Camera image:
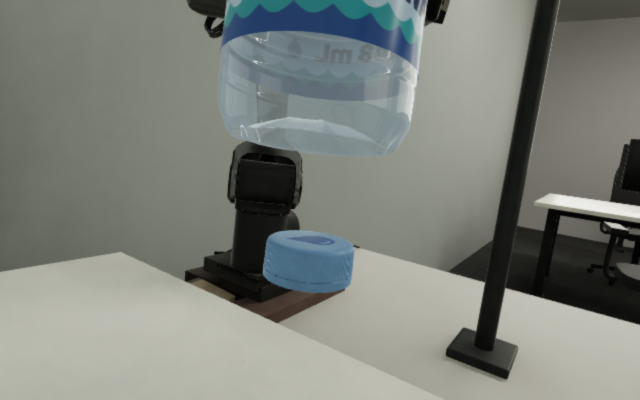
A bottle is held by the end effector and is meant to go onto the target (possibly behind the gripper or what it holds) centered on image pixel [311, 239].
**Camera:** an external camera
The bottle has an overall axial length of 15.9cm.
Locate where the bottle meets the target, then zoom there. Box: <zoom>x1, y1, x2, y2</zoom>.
<zoom>120, 0, 510, 390</zoom>
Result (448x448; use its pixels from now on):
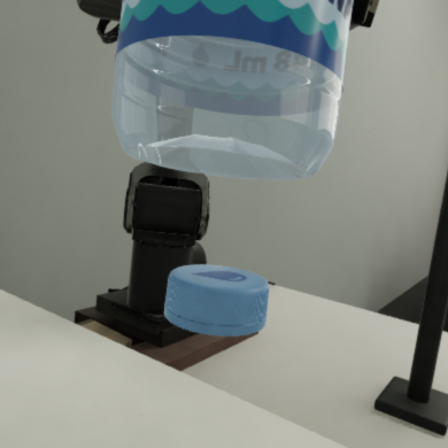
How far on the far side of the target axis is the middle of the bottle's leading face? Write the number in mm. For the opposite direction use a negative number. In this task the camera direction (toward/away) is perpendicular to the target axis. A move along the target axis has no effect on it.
-1.8
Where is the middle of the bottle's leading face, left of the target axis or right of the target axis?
Left
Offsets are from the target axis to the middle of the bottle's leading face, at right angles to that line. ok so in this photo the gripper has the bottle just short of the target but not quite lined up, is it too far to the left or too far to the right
too far to the left
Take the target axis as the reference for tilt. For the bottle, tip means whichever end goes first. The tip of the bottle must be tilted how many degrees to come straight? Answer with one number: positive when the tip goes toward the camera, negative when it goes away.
-8°
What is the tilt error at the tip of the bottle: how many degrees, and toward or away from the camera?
8° toward the camera
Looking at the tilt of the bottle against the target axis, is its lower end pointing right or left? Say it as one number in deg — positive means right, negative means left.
0
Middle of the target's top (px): (219, 275)
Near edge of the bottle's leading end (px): (219, 149)
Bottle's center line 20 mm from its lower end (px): (227, 98)
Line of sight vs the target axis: 76 degrees
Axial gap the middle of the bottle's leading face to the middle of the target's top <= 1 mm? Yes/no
No
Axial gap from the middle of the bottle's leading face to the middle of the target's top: 32.8 mm
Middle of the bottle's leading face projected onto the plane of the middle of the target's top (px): (207, 275)
